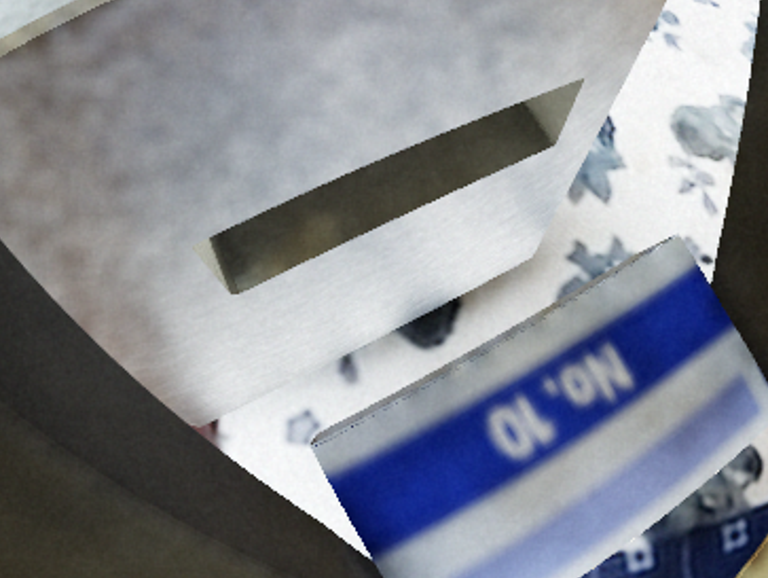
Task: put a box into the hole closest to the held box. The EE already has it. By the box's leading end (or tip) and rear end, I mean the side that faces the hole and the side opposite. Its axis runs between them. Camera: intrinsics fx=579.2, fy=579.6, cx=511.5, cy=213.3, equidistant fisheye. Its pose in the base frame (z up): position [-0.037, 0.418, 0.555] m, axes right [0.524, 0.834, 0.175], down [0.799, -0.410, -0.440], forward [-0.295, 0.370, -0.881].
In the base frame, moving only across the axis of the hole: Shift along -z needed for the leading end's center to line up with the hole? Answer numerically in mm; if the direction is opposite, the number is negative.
2.7
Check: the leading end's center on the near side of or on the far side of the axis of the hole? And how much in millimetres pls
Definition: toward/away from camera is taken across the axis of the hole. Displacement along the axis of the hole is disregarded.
near side, 2.7 mm
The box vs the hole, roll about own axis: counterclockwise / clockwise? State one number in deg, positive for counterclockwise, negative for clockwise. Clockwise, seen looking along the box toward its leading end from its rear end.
1
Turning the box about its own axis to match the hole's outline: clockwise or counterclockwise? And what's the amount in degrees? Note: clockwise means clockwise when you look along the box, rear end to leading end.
clockwise, 1°
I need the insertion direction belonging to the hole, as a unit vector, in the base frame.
[-1.00, 0.00, 0.00]
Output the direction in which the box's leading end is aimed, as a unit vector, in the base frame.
[-0.98, -0.01, 0.19]
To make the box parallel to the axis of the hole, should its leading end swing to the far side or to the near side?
far side
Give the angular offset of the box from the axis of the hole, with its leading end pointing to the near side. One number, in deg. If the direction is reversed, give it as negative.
11
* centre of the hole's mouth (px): (404, 185)
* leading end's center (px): (498, 336)
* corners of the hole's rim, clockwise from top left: (190, 246), (586, 74), (555, 145), (233, 297)
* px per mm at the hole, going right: 7.5
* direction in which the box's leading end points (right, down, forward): [-0.49, -0.86, 0.12]
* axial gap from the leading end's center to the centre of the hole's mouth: 23.9 mm
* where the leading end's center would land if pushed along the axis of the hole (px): (402, 175)
